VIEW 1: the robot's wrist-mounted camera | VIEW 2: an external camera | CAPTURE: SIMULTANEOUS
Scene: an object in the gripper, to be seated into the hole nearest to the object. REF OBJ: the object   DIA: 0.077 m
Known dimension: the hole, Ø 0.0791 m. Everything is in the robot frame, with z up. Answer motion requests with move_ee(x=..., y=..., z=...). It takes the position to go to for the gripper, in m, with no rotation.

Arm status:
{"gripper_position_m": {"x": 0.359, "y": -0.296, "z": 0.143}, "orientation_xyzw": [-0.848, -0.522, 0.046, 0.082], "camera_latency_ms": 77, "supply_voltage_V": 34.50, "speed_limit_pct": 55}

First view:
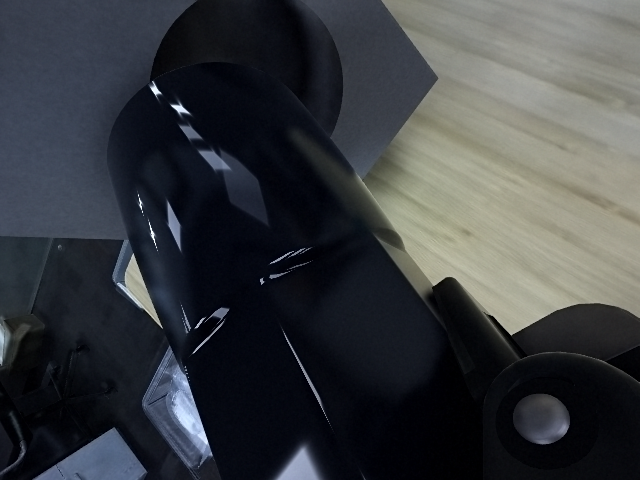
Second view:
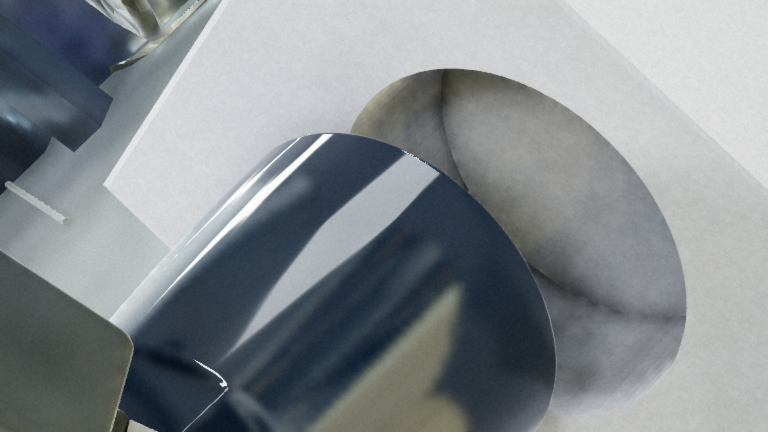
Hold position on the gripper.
move_ee(x=0.359, y=-0.296, z=0.143)
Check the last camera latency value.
77 ms
